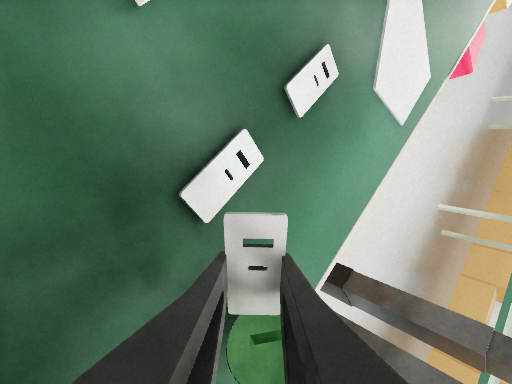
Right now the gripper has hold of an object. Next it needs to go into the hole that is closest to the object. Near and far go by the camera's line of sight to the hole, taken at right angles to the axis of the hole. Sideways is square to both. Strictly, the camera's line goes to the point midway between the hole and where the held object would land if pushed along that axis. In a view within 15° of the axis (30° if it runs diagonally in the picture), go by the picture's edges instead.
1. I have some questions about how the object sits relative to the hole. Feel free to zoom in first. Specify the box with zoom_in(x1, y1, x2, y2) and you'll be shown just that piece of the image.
zoom_in(160, 184, 360, 384)
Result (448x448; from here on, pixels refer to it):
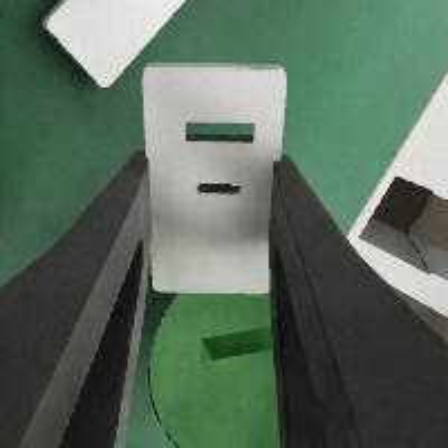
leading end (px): x=211, y=288
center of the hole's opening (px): x=259, y=339
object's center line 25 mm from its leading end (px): x=212, y=191
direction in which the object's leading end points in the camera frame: [-0.01, 0.89, 0.46]
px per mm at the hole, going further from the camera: 4.4
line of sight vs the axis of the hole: 36.0 degrees
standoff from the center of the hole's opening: 17.9 mm
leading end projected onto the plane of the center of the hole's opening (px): x=238, y=342
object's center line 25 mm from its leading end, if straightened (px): x=166, y=199
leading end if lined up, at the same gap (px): x=233, y=284
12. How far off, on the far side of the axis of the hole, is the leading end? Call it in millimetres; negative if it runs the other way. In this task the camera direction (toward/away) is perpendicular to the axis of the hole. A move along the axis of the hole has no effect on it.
1.9
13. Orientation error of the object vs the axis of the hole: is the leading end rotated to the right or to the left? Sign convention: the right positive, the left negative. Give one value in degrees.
-18.3
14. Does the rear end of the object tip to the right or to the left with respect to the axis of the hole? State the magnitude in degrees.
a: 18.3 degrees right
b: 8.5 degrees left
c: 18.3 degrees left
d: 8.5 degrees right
a
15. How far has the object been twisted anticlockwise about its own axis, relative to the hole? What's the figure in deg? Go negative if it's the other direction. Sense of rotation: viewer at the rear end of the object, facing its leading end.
0.9
